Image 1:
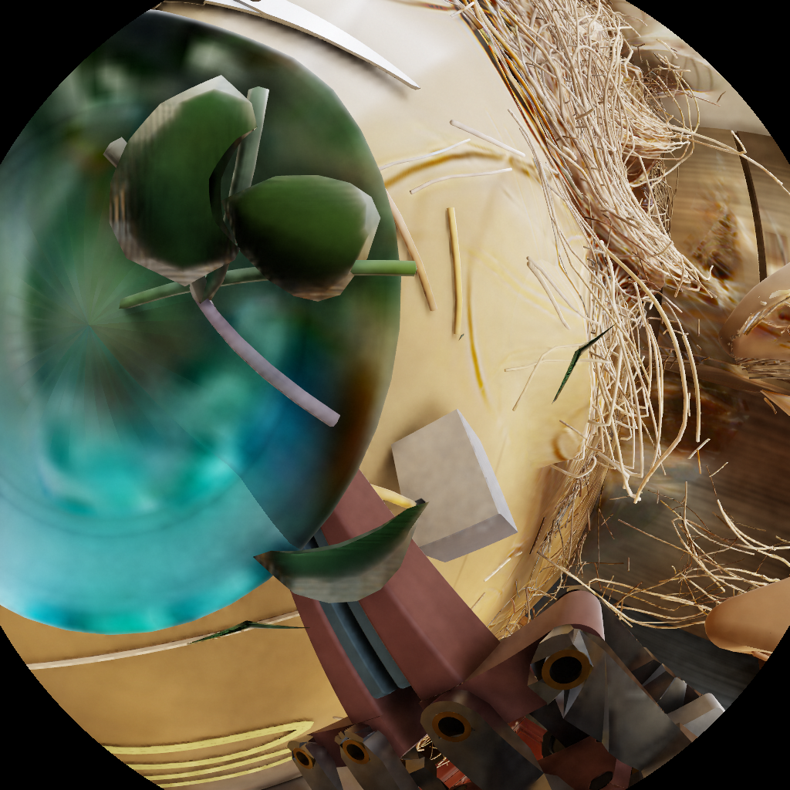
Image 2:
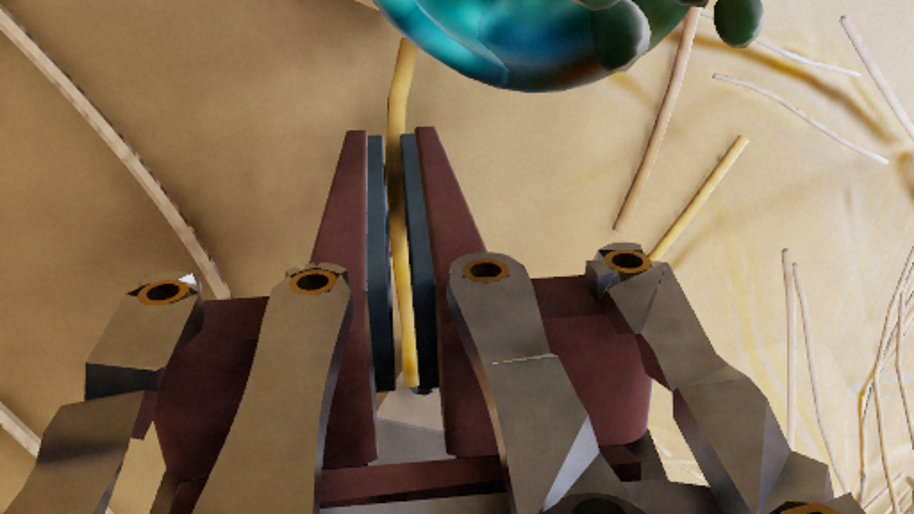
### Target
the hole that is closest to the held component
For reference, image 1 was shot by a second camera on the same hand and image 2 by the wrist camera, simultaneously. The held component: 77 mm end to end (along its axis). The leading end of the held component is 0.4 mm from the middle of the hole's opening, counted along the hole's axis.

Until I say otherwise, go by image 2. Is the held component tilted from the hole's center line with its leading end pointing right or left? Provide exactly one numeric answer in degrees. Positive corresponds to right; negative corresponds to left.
8
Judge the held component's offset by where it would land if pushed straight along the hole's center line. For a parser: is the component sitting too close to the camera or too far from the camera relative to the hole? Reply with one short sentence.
It is too far from the camera.
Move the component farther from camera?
No
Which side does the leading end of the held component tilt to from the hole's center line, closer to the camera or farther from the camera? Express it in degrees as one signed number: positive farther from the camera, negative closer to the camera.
0
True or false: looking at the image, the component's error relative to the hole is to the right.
False
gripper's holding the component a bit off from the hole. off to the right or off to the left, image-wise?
to the left
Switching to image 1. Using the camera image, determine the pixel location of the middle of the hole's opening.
(419, 505)
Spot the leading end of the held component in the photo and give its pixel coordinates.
(412, 505)
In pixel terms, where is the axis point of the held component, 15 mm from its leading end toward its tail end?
(386, 495)
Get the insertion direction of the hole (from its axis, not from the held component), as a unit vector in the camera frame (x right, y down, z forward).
[0.53, 0.57, 0.63]
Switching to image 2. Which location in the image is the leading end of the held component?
(411, 384)
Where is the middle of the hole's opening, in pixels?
(421, 389)
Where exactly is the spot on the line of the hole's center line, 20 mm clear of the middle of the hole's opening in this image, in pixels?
(430, 309)
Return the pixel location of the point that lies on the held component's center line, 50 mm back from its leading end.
(401, 171)
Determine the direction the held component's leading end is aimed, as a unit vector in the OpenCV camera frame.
[0.02, 0.95, 0.31]
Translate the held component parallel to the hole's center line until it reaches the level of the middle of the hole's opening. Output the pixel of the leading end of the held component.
(411, 385)
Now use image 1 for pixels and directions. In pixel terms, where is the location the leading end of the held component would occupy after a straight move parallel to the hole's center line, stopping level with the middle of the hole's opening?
(412, 505)
